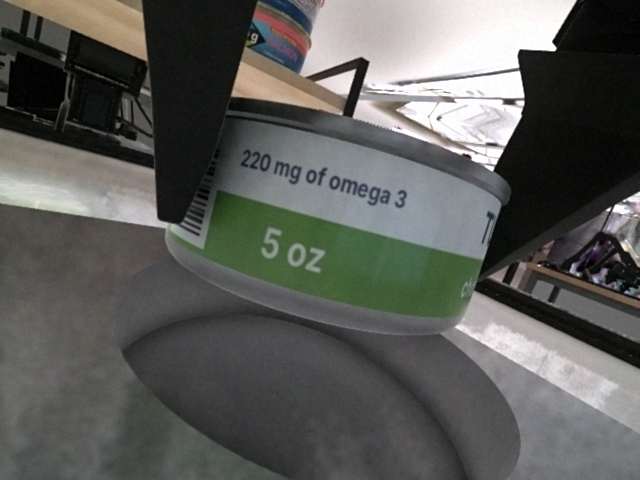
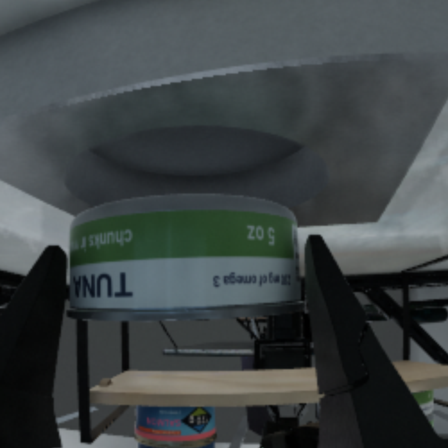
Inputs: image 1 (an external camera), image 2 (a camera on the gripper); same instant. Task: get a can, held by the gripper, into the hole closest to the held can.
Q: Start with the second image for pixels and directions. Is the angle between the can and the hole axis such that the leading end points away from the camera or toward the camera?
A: Toward

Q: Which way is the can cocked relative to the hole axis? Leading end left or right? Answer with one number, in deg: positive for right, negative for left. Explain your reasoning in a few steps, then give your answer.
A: Leading end at [182, 218]
30 mm back along its center line: [185, 299]
If it were straight, that would be at [183, 299]
The difference has a component of 2.3 px right
At about 2.77 px/mm, that's 2.3 / 2.77 = 0.8 mm
Its rear end leans asin(0.8 / 30) = 2° that way, so its leading end points left
Answer: -2

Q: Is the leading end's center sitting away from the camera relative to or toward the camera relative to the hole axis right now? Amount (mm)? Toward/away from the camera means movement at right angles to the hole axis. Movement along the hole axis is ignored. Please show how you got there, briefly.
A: The second image: leading end at [182, 218], hole at [196, 187]
The first image: leading end at [313, 276], hole at [322, 323]
Let g be the gap along the axis, d the offset away from the second image's camera, and s the offset to the right in the second image
s ≈ -4.9 mm
In the second image it looks 11.3 mm out along the axis: 0.94 g + 0.33 d + 0.01 s = 11.3
In the first image it looks -7.1 mm across the axis (right is positive): -0.54 d - 0.84 s = -7.1
Solving: g = 4.8 mm, d = 20.8 mm
Answer: Away, 20.8 mm

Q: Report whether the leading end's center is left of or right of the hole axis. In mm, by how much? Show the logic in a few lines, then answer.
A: Leading end at [182, 218], hole at [196, 187]
Gap along the axis ≈ 4.6 mm
Pushed straight in, it lands at [182, 206]
Its miss has a component of 14.0 px left
Scale that way ≈ 2.86 px/mm
Offset = 14.0 / 2.86 = 4.9 mm
Answer: Left, 4.9 mm
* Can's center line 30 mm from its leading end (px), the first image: [340, 177]
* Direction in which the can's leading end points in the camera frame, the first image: [-0.26, 0.96, 0.10]
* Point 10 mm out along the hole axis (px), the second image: [197, 217]
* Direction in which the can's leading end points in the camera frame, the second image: [-0.03, -0.99, 0.11]
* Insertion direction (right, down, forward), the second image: [0.00, -0.98, 0.19]
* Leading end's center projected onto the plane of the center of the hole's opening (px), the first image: [308, 290]

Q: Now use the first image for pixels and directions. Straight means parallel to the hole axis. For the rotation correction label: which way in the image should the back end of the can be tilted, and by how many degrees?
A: Right, 4°
